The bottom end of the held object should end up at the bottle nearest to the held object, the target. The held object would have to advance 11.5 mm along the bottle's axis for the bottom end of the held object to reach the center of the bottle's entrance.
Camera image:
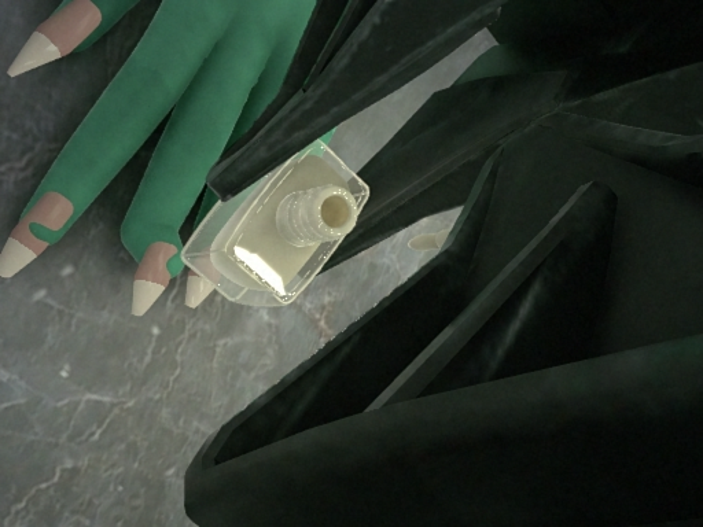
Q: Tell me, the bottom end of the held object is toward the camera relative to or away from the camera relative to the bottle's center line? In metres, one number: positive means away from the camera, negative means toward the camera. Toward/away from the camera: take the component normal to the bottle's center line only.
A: 0.0090
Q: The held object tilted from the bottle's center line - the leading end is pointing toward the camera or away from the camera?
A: Away
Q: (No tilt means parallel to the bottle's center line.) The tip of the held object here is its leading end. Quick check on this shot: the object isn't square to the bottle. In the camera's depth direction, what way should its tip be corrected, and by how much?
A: Toward the camera, 4°
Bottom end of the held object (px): (413, 243)
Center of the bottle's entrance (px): (336, 211)
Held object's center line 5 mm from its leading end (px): (427, 242)
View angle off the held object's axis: 34°
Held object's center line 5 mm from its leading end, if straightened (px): (428, 241)
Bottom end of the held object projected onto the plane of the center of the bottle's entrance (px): (379, 248)
